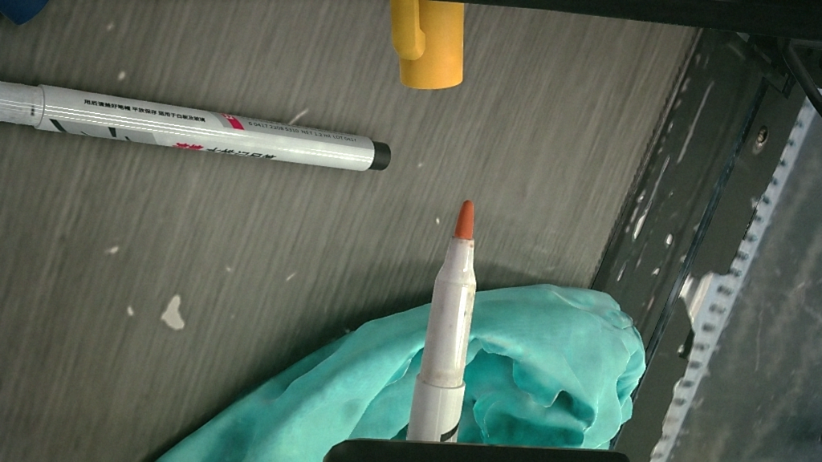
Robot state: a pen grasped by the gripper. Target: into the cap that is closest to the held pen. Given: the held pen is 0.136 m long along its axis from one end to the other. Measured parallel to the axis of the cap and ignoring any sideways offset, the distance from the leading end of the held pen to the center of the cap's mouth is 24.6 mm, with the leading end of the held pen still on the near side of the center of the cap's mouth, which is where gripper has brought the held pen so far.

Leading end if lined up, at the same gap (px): (433, 210)

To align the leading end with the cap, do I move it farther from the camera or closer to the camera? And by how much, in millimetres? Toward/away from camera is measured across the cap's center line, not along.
5 mm closer

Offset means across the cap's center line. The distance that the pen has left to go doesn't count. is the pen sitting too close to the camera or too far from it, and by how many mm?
too far from the camera, 5 mm

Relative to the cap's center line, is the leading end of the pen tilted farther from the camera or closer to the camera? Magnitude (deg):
18 degrees farther

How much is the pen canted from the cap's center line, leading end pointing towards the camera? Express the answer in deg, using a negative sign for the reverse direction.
-18
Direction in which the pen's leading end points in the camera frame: [0.14, -0.98, -0.14]
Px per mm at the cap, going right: 5.8
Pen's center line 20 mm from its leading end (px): (453, 300)
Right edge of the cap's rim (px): (457, 81)
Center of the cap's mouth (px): (431, 81)

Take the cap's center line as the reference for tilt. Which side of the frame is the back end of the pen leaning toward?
Left

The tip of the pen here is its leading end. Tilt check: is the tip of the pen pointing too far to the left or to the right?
right
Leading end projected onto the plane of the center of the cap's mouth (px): (469, 73)
